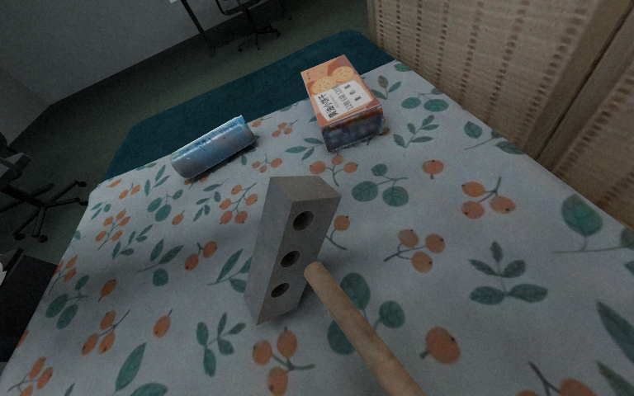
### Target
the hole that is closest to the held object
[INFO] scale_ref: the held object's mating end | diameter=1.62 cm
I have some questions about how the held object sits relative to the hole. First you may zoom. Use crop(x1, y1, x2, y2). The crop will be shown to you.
crop(240, 200, 370, 330)
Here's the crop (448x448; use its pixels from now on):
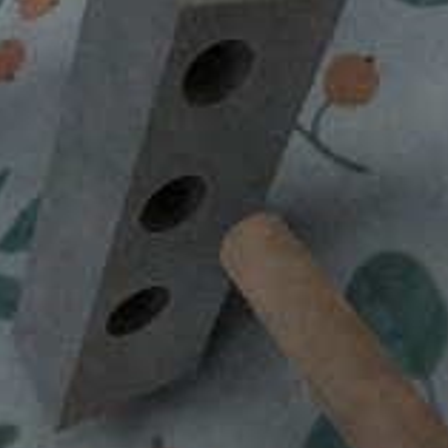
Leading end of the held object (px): (242, 230)
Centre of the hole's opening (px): (174, 204)
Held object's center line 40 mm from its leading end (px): (354, 378)
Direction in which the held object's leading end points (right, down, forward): [-0.56, -0.53, 0.64]
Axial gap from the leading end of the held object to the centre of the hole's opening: 15 mm
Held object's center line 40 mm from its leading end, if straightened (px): (354, 380)
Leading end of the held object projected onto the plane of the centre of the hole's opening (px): (209, 184)
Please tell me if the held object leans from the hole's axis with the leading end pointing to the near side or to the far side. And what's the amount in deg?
Far side, 1°
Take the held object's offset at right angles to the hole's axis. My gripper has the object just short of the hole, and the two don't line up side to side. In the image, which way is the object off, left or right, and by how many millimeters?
Right, 9 mm
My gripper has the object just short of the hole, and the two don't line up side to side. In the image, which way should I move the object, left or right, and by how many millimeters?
Left, 9 mm
